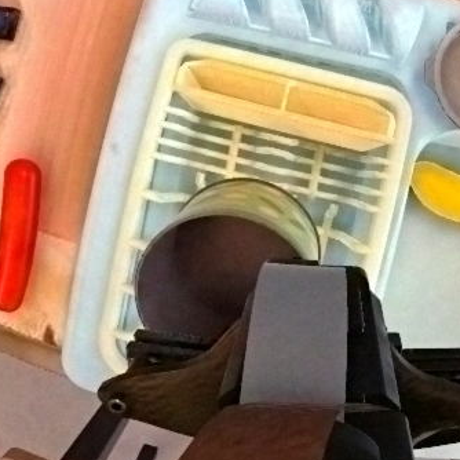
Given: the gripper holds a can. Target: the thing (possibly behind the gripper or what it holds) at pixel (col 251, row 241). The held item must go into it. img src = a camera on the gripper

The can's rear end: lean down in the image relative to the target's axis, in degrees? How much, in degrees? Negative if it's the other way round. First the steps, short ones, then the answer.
Leading end at [244, 251]
50 mm back along its center line: [226, 296]
If it were straight, that would be at [236, 274]
The difference has a component of 22.8 px down in the image
At about 2.79 px/mm, that's 22.8 / 2.79 = 8.2 mm
Its rear end leans asin(8.2 / 50) = 9° that way, so its leading end points up in the image
Final answer: 9

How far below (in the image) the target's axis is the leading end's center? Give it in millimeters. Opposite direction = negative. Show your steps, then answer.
Leading end at [244, 251], target at [251, 241]
Gap along the axis ≈ 25.6 mm
Pushed straight in, it lands at [247, 242]
Its miss has a component of 1.5 px down in the image
Scale that way ≈ 2.02 px/mm
Offset = 1.5 / 2.02 = 0.7 mm
Final answer: 0.7

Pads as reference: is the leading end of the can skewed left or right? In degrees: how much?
1° left

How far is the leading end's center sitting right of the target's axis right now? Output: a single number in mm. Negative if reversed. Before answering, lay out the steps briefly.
Leading end at [244, 251], target at [251, 241]
Gap along the axis ≈ 25.6 mm
Pushed straight in, it lands at [247, 242]
Its miss has a component of 3.7 px left
Scale that way ≈ 2.06 px/mm
Offset = 3.7 / 2.06 = 1.8 mm
Final answer: -1.8

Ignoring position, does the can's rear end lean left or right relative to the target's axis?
left

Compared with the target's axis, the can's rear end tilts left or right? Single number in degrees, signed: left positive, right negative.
4

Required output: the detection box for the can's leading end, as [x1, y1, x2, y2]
[171, 177, 320, 318]

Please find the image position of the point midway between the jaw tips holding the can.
[311, 297]

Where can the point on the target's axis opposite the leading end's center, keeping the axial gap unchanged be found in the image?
[248, 249]

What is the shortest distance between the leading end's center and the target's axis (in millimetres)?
2.0
